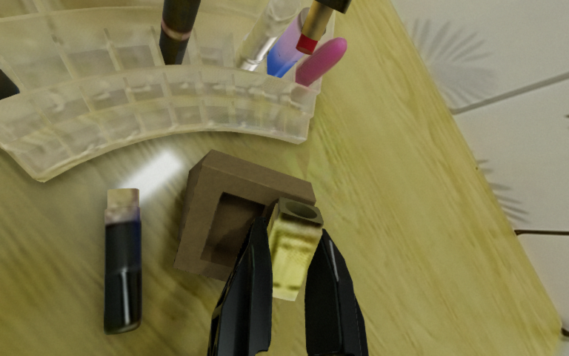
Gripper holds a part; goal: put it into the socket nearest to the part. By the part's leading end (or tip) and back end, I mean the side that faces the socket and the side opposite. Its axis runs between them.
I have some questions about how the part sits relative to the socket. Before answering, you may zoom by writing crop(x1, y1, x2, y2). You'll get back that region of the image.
crop(110, 46, 420, 356)
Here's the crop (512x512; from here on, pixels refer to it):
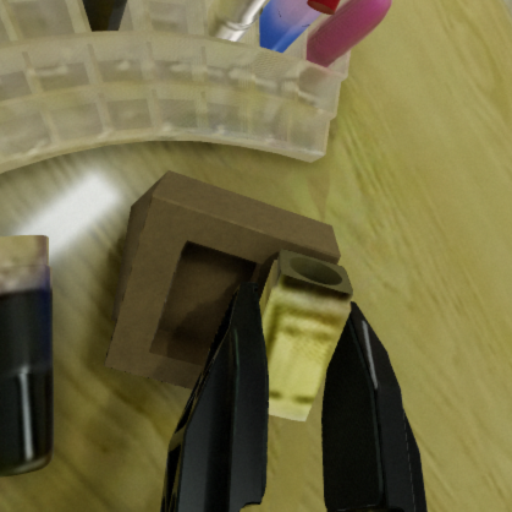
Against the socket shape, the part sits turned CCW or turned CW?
CCW
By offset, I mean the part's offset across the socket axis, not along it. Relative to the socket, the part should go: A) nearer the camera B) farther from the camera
B
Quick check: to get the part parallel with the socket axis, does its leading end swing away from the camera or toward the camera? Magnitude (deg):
toward, 6 deg
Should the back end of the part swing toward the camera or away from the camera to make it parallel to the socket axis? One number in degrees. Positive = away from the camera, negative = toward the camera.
6
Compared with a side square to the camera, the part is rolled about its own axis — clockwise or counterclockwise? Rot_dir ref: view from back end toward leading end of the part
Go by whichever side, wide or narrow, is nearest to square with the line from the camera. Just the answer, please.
clockwise
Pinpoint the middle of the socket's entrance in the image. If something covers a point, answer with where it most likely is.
(203, 309)
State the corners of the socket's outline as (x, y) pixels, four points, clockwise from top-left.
(184, 239), (263, 264), (220, 372), (148, 352)
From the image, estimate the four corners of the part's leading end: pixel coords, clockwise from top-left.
(278, 246), (346, 266), (302, 378), (237, 360)
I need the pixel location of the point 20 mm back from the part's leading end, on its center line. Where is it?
(294, 351)
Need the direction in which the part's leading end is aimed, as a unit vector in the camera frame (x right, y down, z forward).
[-0.05, -0.29, 0.96]
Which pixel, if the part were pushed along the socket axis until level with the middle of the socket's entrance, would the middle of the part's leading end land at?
(290, 307)
